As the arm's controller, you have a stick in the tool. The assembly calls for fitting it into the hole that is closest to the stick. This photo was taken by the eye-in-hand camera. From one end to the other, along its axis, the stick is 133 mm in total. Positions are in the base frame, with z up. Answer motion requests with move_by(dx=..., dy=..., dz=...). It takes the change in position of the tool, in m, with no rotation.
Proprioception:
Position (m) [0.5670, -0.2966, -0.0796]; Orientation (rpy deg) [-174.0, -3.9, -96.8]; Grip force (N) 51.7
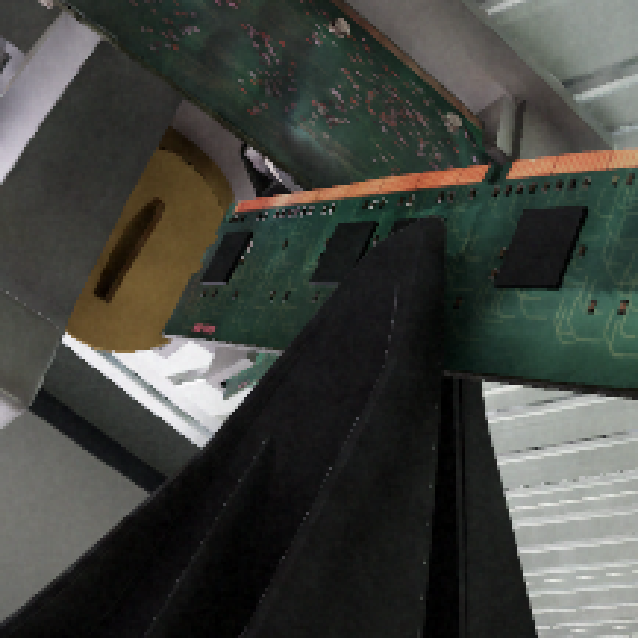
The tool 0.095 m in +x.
move_by(dx=0.0950, dy=0.0000, dz=0.0000)
